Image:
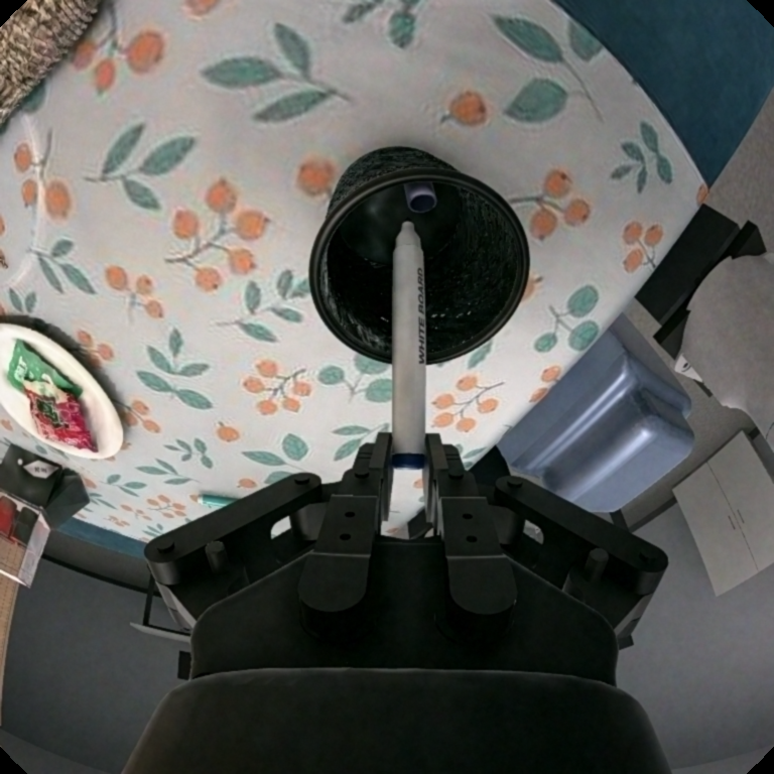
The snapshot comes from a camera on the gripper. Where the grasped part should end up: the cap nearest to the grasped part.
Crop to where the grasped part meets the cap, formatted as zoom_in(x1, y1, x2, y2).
zoom_in(340, 170, 450, 280)
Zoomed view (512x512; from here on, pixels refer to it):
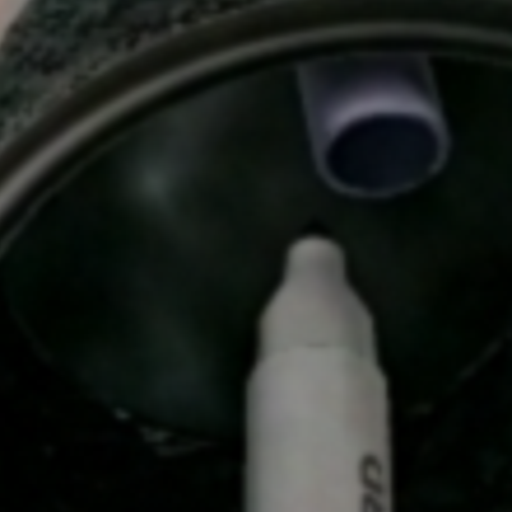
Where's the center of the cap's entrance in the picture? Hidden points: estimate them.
[383, 154]
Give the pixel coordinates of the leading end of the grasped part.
[314, 220]
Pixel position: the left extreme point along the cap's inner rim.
[325, 165]
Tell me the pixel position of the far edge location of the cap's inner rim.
[389, 189]
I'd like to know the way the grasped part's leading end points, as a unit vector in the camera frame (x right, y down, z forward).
[0.02, -0.95, 0.30]
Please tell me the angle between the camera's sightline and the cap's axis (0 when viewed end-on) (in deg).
49.3
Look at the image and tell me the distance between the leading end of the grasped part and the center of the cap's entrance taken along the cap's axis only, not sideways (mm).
3
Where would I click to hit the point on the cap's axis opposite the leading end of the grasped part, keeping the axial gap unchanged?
[387, 173]
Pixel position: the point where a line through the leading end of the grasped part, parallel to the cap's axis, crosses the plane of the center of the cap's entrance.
[310, 201]
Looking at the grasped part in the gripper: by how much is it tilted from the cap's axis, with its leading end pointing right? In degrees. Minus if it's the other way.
6.9
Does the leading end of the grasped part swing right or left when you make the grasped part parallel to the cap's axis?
Left
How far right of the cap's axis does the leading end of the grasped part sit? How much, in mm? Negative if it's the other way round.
-10
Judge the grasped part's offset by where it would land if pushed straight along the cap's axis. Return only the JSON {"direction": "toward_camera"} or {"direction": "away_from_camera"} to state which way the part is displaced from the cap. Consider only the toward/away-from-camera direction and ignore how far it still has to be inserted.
{"direction": "away_from_camera"}
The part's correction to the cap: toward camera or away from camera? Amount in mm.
Toward camera, 6 mm.
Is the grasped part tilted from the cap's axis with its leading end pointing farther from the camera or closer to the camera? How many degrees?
5.8 deg farther
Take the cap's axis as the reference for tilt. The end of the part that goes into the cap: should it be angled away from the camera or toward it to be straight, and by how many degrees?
Toward the camera, 5.8°
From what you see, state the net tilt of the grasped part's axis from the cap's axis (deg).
9.0
